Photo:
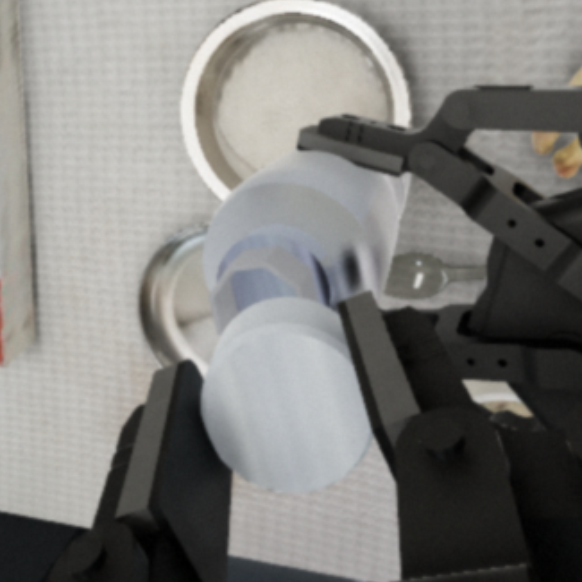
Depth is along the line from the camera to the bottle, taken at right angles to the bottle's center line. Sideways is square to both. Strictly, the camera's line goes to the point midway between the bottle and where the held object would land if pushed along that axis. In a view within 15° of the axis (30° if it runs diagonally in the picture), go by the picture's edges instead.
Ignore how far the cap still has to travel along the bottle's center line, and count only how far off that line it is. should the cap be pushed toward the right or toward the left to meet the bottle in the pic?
toward the left

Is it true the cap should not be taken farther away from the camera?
No

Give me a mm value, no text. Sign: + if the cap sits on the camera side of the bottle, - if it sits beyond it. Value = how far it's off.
7

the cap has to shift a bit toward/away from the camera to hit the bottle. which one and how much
away, 7 mm

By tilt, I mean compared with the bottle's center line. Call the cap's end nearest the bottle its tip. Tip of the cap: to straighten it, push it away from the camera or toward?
Toward

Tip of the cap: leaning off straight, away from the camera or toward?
Away

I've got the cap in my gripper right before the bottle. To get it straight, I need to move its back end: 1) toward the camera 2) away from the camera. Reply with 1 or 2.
2

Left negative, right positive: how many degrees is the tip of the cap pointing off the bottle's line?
-7°

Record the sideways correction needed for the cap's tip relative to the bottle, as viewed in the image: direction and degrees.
Right, 7°
